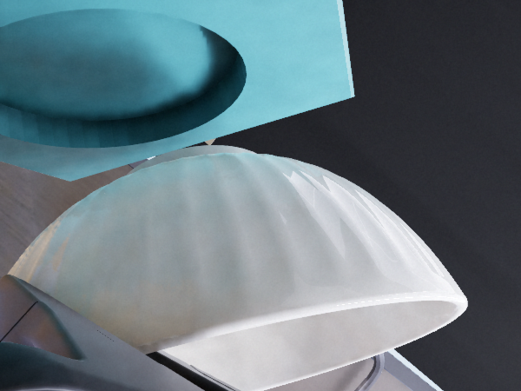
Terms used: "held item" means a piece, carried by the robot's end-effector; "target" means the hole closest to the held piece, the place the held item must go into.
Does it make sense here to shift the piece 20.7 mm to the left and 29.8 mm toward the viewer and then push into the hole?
No. Tilt the piece's back end 15° away from the viewer, pivoting on its leading end. Then make that move, and slide it straight in.
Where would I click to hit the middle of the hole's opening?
(114, 96)
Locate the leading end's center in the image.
(197, 191)
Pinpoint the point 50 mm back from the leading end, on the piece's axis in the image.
(224, 329)
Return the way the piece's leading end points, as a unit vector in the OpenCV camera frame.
[-0.24, -0.87, 0.42]
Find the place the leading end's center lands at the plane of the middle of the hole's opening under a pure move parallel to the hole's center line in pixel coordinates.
(185, 127)
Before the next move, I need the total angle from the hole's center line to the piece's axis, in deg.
15°
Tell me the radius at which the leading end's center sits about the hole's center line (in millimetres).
36.2 mm
